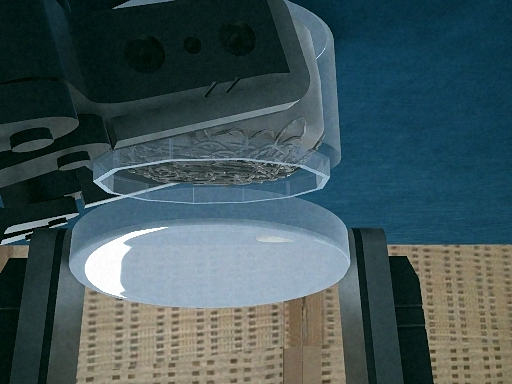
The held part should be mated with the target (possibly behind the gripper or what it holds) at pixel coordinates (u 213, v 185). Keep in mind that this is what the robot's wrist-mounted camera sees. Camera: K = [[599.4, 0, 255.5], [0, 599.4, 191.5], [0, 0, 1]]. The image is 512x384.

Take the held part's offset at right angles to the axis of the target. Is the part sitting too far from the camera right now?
No

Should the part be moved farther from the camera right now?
Yes

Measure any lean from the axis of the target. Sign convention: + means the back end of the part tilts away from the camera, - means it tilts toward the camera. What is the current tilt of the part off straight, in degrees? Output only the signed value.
-14

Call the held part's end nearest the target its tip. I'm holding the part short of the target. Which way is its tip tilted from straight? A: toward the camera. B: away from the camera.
B

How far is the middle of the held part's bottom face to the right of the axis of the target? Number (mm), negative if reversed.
-0.4

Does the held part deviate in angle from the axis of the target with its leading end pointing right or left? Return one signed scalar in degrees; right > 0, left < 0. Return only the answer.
1

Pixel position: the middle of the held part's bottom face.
(212, 244)

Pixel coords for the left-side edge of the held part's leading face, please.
(74, 245)

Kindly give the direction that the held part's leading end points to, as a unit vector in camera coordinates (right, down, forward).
[-0.03, -0.91, 0.42]

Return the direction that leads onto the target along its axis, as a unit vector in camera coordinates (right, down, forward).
[-0.02, -0.98, 0.18]

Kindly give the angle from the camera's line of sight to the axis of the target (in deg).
79

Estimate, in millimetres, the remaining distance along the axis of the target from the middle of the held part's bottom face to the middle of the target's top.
13.9 mm

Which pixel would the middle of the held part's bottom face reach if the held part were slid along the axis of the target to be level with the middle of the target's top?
(211, 183)
